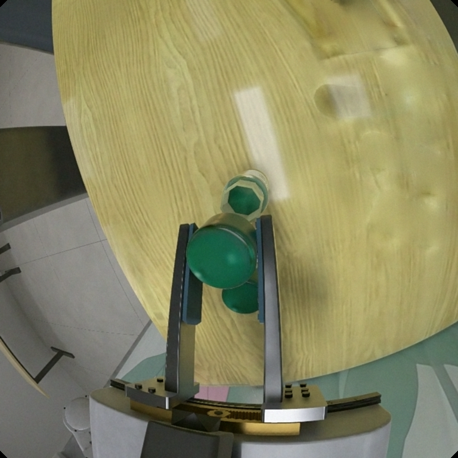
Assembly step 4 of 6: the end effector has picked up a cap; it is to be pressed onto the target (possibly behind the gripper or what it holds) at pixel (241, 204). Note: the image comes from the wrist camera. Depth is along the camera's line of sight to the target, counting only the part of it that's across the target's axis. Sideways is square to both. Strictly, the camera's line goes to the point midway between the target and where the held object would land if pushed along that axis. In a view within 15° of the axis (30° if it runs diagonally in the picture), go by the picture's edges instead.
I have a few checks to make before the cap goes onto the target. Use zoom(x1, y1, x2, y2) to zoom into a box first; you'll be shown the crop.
zoom(170, 160, 300, 290)
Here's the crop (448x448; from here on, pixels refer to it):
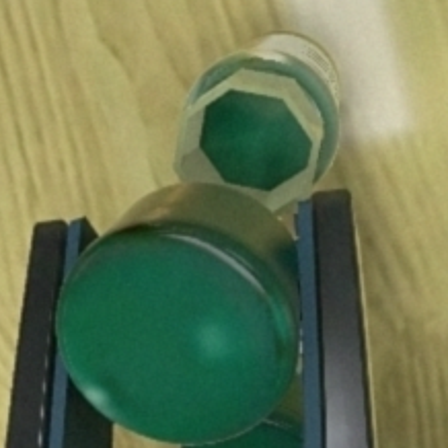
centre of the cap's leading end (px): (202, 281)
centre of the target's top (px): (246, 154)
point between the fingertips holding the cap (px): (198, 236)
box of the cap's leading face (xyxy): [102, 181, 305, 371]
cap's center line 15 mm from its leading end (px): (183, 320)
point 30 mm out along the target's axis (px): (221, 199)
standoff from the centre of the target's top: 25.2 mm
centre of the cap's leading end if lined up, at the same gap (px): (226, 191)
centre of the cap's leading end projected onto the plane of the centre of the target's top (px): (225, 232)

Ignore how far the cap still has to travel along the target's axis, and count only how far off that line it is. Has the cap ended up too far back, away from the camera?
Yes

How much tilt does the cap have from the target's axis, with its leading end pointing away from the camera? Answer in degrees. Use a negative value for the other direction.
0.0

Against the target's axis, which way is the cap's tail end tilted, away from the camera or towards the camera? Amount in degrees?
0.0°
